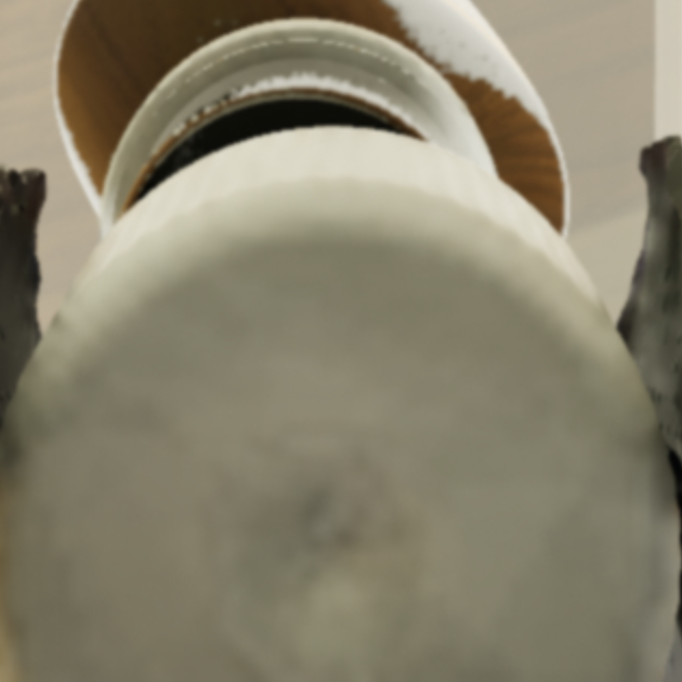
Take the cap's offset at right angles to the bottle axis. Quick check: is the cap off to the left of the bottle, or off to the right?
It's off to the right.
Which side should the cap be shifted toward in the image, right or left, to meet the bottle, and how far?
Left, 3 mm
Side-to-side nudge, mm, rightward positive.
-3 mm
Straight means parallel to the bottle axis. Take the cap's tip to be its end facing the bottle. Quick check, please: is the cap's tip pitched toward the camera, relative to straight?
No
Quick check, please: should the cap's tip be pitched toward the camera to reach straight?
Yes
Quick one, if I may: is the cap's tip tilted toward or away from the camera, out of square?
Away
